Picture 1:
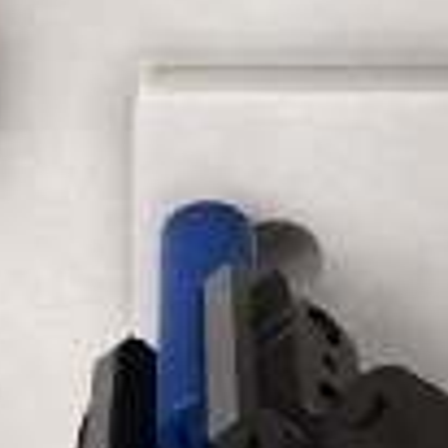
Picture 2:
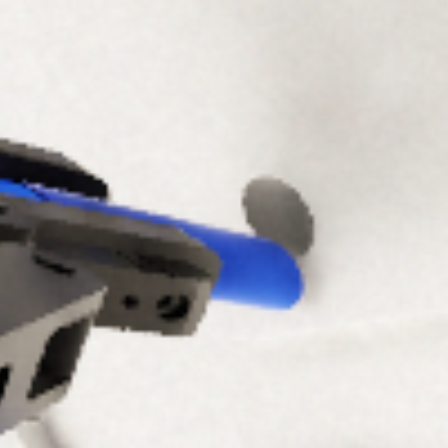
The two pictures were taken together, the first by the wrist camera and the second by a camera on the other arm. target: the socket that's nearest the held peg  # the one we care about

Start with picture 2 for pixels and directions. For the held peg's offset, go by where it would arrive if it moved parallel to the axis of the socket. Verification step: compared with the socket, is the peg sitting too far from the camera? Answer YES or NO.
YES
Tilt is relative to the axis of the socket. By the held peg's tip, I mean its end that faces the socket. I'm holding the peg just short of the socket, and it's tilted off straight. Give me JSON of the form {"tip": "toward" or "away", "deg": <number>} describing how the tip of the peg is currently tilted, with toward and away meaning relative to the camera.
{"tip": "away", "deg": 6}
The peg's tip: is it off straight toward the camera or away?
Away, by 6°.
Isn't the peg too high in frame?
No
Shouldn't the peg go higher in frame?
Yes
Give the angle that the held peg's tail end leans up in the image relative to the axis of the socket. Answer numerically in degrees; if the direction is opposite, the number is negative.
+3
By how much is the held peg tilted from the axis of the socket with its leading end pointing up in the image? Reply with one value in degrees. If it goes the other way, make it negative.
-3
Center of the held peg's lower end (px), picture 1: [206, 238]
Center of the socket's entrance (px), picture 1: [274, 263]
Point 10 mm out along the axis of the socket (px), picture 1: [277, 293]
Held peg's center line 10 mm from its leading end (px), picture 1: [207, 273]
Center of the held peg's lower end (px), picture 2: [267, 274]
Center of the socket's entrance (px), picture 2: [278, 216]
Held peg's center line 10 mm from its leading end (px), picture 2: [222, 265]
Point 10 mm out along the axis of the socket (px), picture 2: [229, 207]
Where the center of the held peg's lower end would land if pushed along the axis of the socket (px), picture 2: [280, 276]
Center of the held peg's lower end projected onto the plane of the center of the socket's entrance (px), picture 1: [206, 230]
